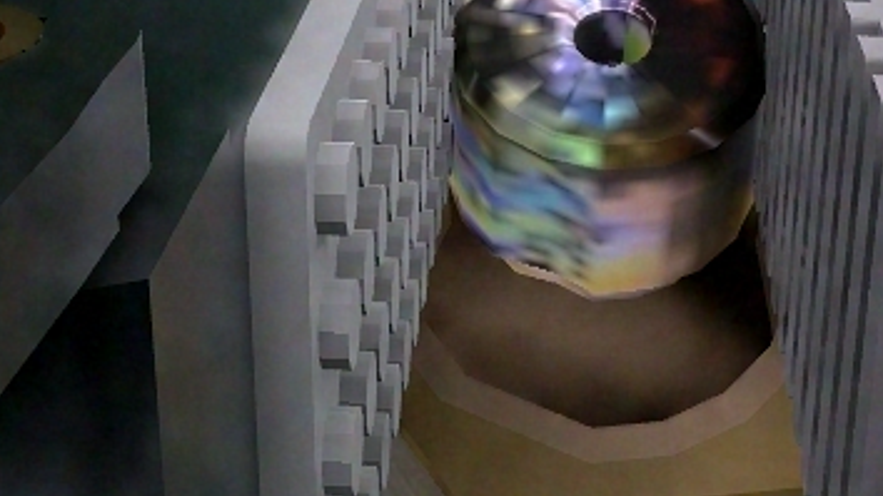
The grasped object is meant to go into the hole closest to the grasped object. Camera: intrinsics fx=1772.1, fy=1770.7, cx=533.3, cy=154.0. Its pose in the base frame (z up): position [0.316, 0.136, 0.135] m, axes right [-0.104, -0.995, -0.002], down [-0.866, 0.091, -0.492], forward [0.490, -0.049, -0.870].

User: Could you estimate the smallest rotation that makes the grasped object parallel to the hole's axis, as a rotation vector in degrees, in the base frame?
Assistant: [-3, -11, 0]
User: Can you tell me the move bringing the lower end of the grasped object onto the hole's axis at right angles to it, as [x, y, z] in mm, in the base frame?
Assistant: [-0.7, -0.3, 0.0]
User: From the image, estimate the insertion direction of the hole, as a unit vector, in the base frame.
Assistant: [0.00, 0.00, -1.00]
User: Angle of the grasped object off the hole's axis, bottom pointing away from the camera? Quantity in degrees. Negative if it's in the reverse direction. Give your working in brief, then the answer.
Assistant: Bottom at (597, 218)
10 mm back along its center line: (606, 114)
If it were straight, that would be at (602, 141)
The difference has a component of 28.4 px further from the camera
At about 14.4 px/mm, that's 28.4 / 14.4 = 2.0 mm
Its top leans asin(2.0 / 10) = 12° that way, so its bottom points nearer to the camera
Answer: -12
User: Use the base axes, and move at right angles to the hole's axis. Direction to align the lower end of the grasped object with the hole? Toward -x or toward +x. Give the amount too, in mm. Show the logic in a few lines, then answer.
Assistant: Move to the right ≈ 0.5 mm, along [-0.18, -0.98, 0.00]
Move further from the camera ≈ -0.7 mm, along [0.98, -0.18, 0.00]
x: 0.5 × -0.18 + -0.7 × 0.98 = -0.8 mm
Answer: 0.8 mm -x
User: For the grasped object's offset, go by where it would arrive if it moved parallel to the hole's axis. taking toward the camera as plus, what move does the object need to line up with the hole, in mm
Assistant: +0.7 mm
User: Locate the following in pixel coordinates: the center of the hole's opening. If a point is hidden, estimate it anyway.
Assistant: (603, 246)
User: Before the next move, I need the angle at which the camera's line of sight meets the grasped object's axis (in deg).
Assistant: 39
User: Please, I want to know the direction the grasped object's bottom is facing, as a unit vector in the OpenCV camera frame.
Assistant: [-0.02, 0.65, 0.76]
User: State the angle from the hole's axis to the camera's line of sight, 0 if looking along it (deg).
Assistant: 27
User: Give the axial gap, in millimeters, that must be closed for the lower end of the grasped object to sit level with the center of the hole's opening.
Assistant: 2.6 mm
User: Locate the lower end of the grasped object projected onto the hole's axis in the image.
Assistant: (604, 228)
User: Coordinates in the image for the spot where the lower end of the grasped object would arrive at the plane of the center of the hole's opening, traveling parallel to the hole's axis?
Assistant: (596, 236)
